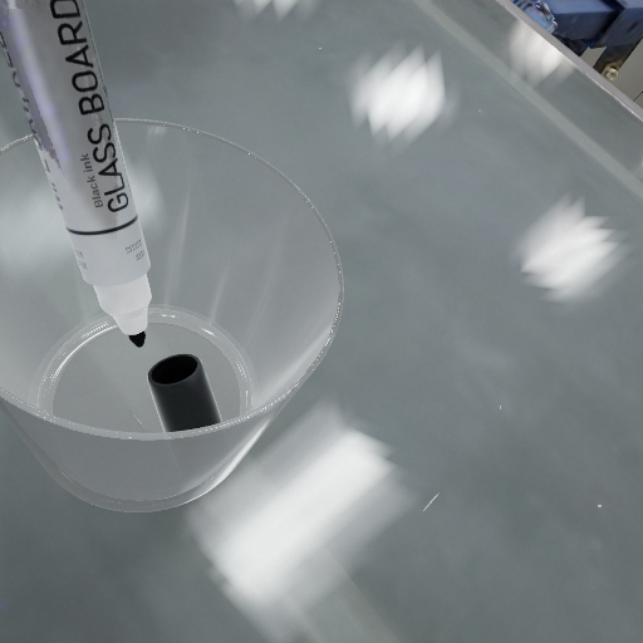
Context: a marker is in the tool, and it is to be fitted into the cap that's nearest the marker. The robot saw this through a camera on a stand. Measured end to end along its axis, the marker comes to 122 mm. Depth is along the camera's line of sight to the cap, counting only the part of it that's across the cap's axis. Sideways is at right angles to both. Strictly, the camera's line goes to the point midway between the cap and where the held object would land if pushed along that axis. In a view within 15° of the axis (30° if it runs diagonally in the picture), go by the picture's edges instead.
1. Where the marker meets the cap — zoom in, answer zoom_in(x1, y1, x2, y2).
zoom_in(50, 240, 220, 410)
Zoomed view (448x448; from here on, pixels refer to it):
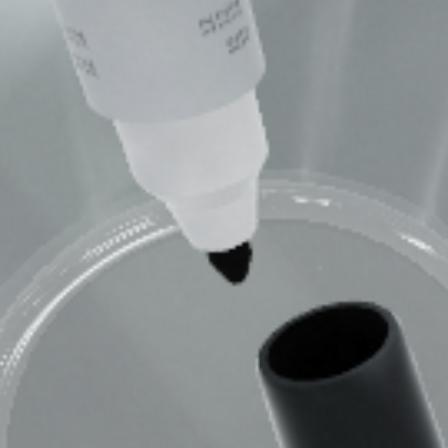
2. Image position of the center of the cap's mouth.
[328, 342]
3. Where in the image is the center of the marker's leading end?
[238, 281]
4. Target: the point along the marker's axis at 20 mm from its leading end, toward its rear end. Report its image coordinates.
[188, 117]
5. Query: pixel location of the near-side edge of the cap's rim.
[341, 374]
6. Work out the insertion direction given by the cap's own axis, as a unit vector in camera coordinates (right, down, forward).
[0.10, 0.84, 0.53]
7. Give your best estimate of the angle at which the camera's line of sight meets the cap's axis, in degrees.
57
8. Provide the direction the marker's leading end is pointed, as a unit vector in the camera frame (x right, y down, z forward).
[0.01, 0.81, 0.59]
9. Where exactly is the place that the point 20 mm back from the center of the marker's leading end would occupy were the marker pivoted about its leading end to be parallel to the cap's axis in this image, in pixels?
[174, 110]
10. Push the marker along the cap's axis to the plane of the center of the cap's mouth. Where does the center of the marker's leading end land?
[270, 366]
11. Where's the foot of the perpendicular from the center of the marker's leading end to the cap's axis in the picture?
[299, 257]
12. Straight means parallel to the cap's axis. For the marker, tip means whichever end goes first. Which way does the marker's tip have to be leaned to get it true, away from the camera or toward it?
Toward
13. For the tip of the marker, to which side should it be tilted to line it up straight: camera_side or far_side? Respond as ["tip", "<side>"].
["tip", "camera_side"]
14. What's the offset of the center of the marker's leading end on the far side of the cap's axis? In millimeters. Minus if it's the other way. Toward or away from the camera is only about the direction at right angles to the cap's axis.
-0.7
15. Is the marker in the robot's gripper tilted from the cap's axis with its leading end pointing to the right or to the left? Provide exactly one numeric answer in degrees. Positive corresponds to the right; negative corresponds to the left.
-3
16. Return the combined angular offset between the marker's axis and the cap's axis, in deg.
7
